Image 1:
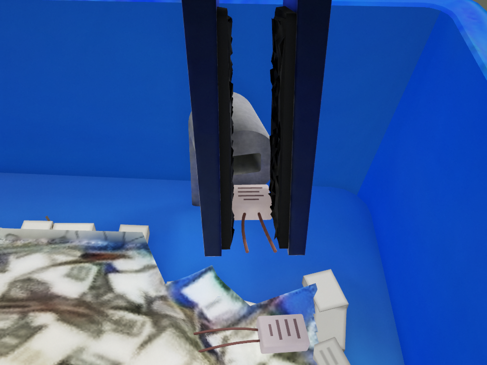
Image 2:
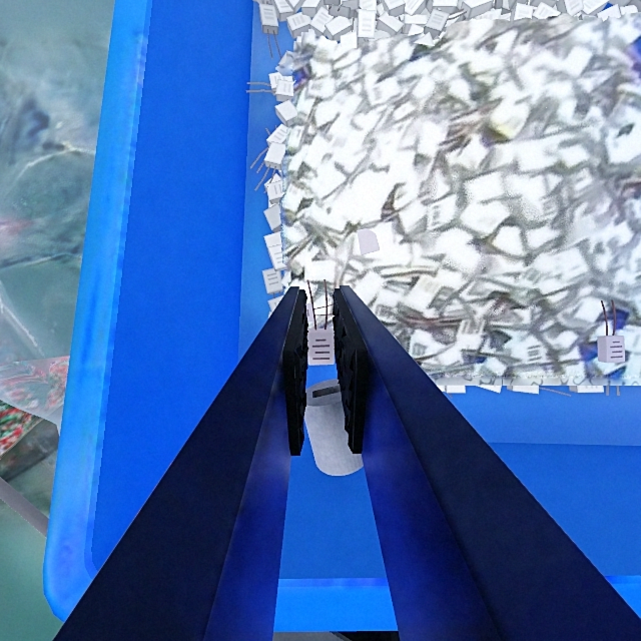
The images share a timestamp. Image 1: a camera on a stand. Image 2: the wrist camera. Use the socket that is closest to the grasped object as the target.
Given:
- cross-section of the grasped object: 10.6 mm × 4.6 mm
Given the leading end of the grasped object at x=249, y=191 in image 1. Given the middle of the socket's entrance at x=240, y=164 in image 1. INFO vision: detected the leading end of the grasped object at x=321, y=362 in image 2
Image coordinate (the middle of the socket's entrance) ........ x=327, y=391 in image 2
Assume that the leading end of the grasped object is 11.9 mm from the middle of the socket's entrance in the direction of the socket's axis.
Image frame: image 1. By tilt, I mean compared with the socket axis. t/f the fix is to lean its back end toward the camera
false
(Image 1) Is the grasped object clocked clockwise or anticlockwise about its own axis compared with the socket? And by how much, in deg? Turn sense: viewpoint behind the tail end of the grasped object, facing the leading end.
2° clockwise
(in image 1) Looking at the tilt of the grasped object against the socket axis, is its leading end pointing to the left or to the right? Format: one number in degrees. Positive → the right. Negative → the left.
6
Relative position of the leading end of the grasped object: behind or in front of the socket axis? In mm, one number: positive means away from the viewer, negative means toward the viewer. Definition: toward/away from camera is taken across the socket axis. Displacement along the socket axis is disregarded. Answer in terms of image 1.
1.5
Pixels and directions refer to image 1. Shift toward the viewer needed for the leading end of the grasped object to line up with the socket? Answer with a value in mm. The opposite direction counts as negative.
1.5
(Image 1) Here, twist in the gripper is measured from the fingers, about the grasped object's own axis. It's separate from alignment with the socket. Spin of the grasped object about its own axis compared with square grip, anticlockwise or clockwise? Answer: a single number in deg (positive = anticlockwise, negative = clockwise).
0
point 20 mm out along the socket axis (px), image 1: x=257, y=203
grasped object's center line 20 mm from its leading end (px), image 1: x=252, y=221
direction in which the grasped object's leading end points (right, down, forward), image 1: [-0.02, -0.35, 0.93]
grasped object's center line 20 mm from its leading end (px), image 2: x=320, y=316
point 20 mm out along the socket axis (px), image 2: x=316, y=344
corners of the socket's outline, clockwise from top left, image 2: x=312, y=391, x=341, y=384, x=343, y=390, x=312, y=398
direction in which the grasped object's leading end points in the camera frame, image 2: [0.02, 0.94, 0.35]
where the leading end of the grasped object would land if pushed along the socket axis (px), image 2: x=327, y=389
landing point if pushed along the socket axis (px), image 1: x=240, y=169
